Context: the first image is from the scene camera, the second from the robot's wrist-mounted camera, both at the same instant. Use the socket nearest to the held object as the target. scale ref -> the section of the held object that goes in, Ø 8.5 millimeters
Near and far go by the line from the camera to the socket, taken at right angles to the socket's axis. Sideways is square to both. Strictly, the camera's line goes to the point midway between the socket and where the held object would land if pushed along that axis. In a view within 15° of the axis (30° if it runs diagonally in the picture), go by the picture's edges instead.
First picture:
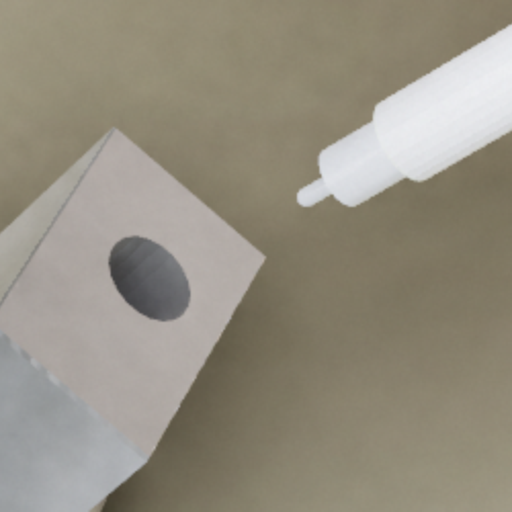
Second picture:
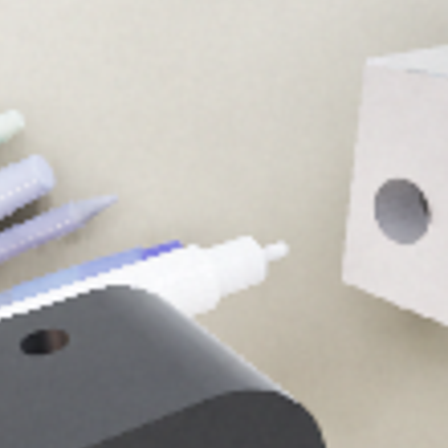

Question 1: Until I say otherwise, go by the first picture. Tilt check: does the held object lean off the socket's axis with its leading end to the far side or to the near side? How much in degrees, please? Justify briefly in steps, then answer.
If it were straight, the held object would be seen about 50° from end-on
It's seen about 61° from end-on
Its tail end leans 61 - 50 = 11° to the far side, so its leading end points to the near side
=> 11 deg to the near side
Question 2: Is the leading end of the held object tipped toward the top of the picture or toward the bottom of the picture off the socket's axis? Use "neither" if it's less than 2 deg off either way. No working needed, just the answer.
Up
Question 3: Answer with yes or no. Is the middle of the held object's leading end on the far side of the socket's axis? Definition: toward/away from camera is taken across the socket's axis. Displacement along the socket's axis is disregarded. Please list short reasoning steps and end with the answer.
The first picture: leading end at [299, 201], socket at [149, 278]
The second picture: leading end at [285, 248], socket at [401, 211]
Let g be the gap along the axis, d the offset away from the first picture's camera, and s the offset downward in the first picture
s ≈ 5.6 mm
In the first picture it looks 21.7 mm out along the axis: 0.74 g + 0.67 d = 21.7
In the second picture it looks -0.2 mm across the axis (down is positive): 0.73 d - 0.68 s = -0.2
Solving: g = 24.8 mm, d = 4.9 mm
=> Yes
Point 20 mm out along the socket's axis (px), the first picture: [233, 204]
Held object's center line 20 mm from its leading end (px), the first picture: [414, 134]
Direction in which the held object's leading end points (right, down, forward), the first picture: [-0.74, 0.45, 0.51]
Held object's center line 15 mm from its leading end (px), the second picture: [215, 272]
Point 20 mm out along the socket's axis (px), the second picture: [332, 234]
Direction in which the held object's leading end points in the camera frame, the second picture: [0.88, -0.30, 0.35]
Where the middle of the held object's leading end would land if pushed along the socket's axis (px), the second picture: [372, 220]
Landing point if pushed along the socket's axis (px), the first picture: [194, 293]
